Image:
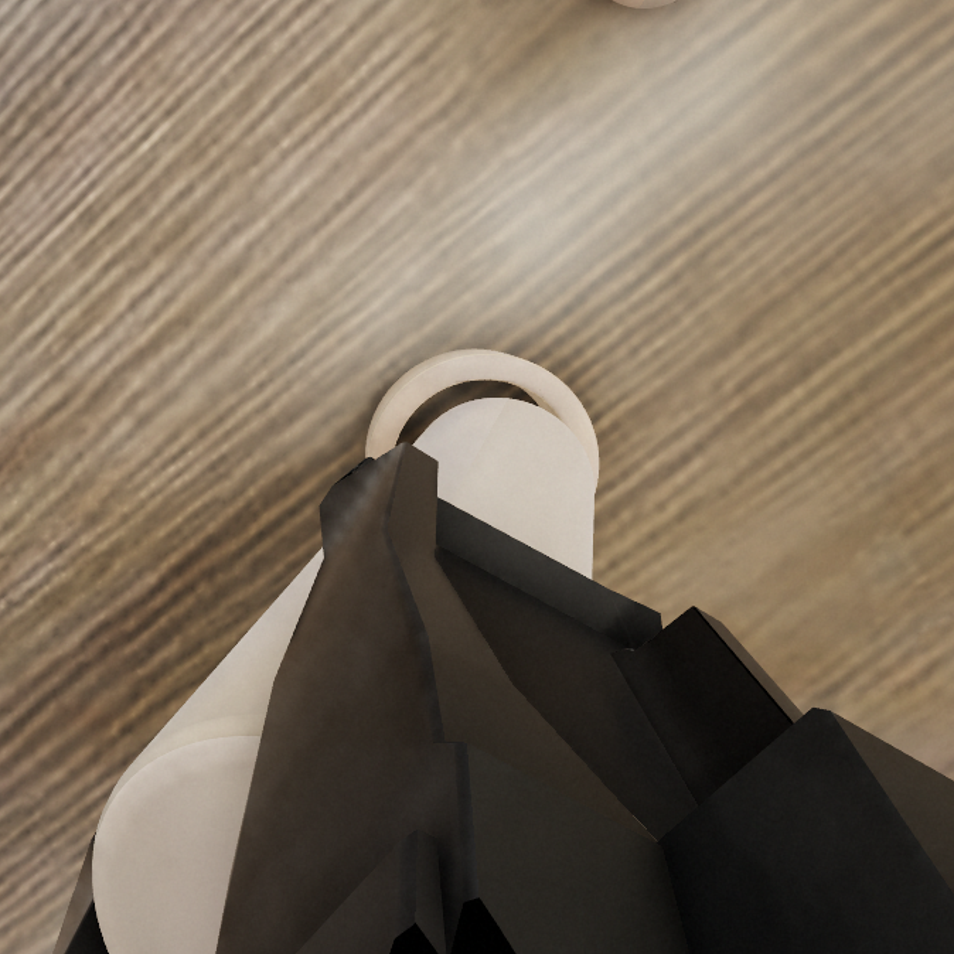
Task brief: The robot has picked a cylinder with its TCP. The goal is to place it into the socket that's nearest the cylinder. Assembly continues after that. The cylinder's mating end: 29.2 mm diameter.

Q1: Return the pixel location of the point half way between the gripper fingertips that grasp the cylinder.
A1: (373, 725)
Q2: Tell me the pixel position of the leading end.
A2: (497, 486)
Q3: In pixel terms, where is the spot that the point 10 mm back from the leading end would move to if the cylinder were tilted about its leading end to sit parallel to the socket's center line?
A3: (509, 502)
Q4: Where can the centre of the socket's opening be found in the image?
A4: (482, 470)
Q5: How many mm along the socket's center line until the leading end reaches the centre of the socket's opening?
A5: Hard to tell from nearly end-on: about 8 to 23 mm. A look from the side would help.
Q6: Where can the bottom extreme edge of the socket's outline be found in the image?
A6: (478, 557)
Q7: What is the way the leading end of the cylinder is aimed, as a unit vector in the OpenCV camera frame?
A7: [0.33, -0.25, 0.91]
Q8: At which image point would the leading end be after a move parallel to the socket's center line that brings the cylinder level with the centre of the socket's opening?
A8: (485, 470)
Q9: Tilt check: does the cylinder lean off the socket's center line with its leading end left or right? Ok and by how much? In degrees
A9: 16.4° right
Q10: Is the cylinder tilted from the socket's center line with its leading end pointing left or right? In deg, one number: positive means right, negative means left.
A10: 16.4
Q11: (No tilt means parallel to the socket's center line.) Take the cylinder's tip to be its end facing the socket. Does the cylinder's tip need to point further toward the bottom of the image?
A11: Yes
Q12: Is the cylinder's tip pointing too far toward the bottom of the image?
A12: No
